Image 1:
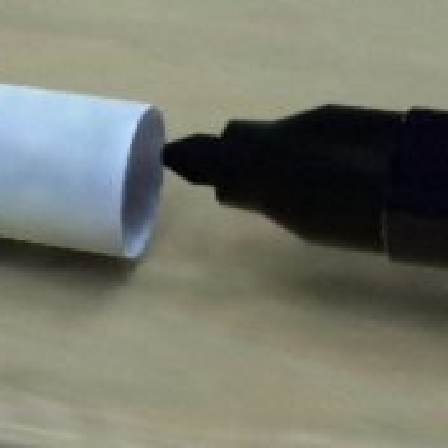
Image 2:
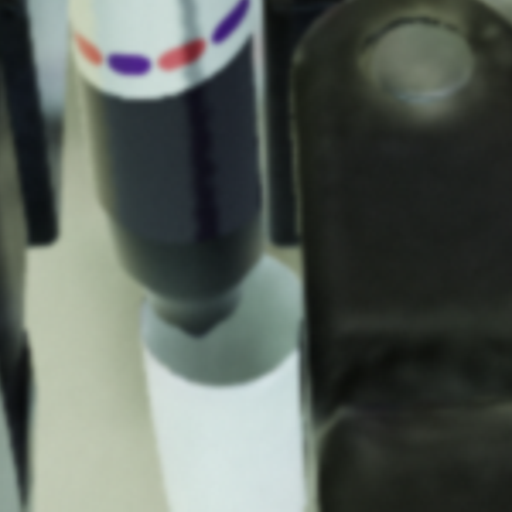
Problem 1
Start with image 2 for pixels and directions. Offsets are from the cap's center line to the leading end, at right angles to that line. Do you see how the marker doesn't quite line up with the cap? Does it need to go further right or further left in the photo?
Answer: It needs to go further right.
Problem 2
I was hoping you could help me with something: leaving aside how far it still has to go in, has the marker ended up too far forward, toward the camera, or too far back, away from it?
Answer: forward
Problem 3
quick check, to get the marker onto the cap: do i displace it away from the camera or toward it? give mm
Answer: away from the camera, 2.0 mm
